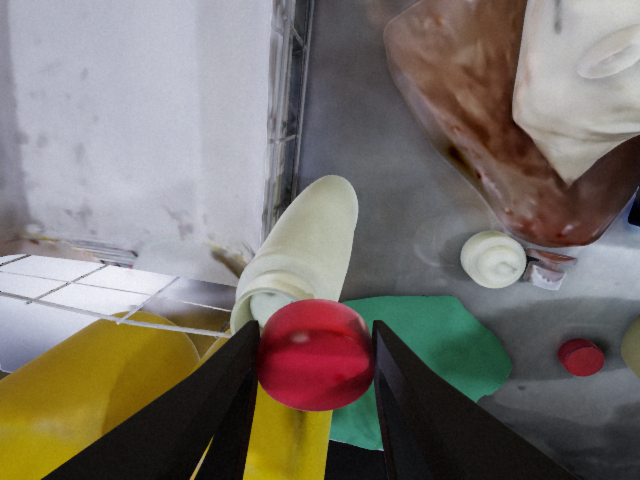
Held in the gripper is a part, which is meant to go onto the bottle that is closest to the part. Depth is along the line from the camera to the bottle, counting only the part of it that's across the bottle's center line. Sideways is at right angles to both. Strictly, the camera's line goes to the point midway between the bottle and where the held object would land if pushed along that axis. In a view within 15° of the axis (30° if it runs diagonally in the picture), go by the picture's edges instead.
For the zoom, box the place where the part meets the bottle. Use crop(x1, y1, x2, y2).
crop(80, 170, 390, 480)
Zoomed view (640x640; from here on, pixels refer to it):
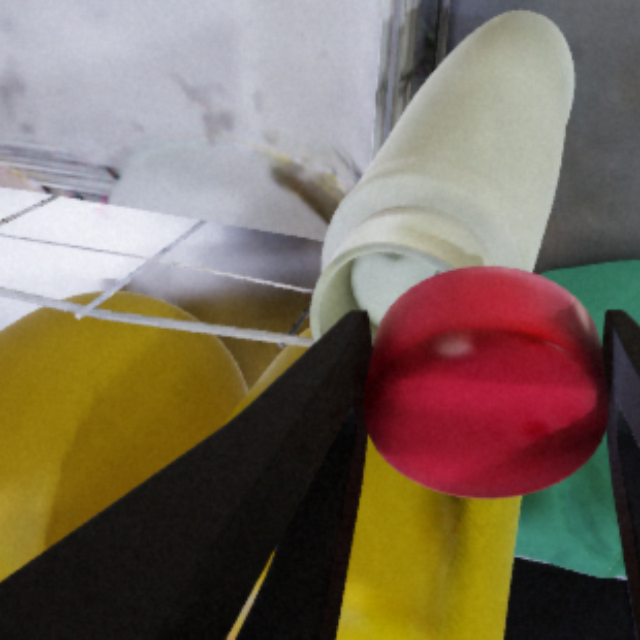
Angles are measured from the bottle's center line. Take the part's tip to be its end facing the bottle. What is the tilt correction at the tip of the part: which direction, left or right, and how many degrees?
Right, 10.9°
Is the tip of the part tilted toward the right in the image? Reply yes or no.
no
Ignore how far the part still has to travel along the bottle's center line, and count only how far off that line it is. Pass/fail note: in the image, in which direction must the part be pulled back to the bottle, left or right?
Left
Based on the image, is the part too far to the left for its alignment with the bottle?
No
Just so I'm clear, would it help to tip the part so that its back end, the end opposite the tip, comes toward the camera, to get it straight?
Yes
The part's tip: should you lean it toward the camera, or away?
away
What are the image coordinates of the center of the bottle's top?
(394, 325)
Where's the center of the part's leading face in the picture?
(487, 355)
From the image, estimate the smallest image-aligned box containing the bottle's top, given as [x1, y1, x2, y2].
[308, 242, 482, 403]
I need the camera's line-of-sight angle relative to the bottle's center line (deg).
34.2
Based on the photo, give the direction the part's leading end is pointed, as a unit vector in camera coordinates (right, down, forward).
[0.00, -0.45, 0.89]
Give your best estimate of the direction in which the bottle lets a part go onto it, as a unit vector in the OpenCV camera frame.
[0.13, -0.26, 0.96]
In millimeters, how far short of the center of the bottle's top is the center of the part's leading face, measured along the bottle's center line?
7.0 mm
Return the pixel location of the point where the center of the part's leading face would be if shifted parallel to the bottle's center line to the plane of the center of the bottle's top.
(492, 333)
